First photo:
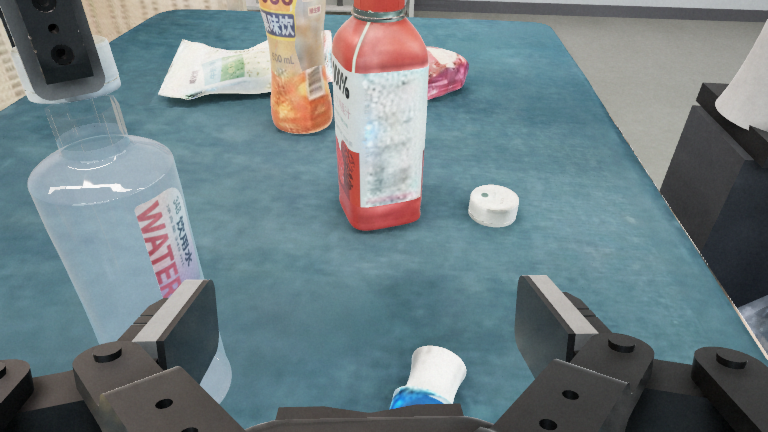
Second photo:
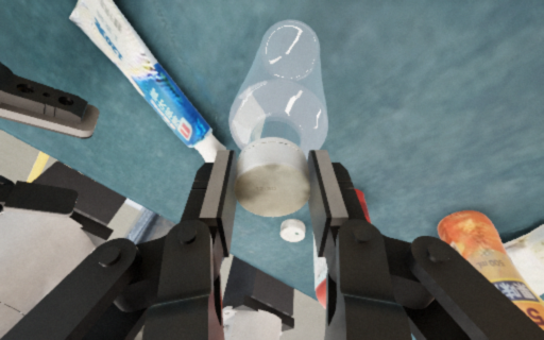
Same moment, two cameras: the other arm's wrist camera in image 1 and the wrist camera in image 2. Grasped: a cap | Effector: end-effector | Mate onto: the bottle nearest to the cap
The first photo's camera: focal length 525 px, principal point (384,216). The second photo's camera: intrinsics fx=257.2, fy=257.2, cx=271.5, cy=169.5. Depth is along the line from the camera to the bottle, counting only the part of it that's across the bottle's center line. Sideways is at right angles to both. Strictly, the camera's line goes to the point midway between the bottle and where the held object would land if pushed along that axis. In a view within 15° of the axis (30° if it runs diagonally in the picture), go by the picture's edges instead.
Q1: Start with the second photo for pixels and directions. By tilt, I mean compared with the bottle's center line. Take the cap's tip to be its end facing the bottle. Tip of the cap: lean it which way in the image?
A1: Right
